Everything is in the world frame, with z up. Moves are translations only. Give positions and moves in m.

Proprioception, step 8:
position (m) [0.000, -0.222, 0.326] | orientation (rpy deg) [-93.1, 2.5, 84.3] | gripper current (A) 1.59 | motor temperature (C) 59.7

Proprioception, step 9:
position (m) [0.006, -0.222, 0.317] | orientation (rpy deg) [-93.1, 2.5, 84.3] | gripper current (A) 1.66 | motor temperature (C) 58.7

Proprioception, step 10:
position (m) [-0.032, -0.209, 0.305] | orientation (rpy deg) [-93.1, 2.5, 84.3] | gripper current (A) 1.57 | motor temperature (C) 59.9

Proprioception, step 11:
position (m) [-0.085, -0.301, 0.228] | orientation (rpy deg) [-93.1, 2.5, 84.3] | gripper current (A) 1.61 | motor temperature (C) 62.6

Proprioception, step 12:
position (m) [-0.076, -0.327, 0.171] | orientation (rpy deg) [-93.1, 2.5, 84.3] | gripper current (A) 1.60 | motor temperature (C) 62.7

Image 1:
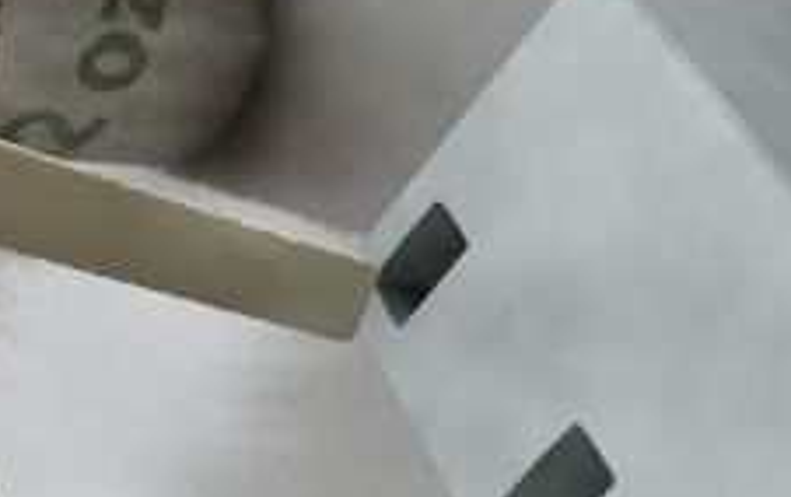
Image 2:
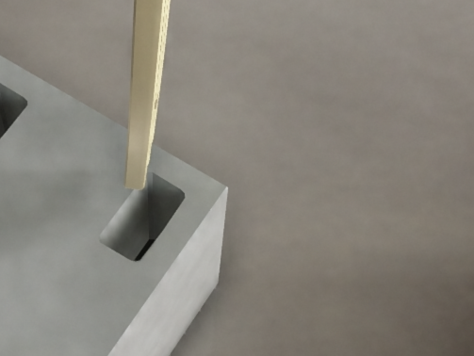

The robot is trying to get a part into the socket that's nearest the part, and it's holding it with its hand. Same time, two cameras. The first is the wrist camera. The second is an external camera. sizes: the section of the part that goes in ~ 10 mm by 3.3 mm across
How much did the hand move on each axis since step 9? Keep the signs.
[-0.082, -0.105, -0.146]
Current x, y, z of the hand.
[-0.076, -0.327, 0.171]
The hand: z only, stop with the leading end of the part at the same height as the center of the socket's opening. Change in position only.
[0.000, 0.000, -0.008]
